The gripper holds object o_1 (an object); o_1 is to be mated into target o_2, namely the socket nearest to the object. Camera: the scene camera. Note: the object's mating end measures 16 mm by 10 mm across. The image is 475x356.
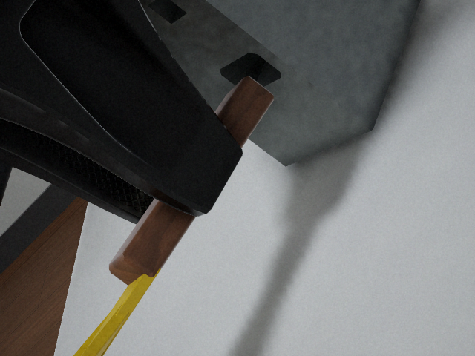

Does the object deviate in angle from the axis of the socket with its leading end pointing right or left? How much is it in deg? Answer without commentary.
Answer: 9° right

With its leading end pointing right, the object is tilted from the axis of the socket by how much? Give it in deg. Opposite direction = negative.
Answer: 9

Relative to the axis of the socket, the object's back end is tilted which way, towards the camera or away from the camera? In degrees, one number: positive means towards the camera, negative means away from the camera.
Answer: -4

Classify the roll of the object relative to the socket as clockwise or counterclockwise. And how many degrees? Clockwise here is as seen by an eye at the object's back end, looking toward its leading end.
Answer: 12° counterclockwise

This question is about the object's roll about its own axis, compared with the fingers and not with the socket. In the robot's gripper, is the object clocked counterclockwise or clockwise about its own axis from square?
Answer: counterclockwise

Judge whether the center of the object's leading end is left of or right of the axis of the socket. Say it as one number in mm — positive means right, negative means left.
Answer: 3

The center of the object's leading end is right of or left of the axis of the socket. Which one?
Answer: right

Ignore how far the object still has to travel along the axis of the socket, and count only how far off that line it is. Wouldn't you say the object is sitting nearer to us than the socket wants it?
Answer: Yes

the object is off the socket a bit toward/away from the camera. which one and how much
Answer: toward, 2 mm
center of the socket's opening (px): (250, 73)
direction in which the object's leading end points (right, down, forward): [0.50, -0.75, 0.43]
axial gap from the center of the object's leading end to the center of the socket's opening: 7 mm
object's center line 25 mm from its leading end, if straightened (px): (219, 167)
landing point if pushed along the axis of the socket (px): (260, 74)
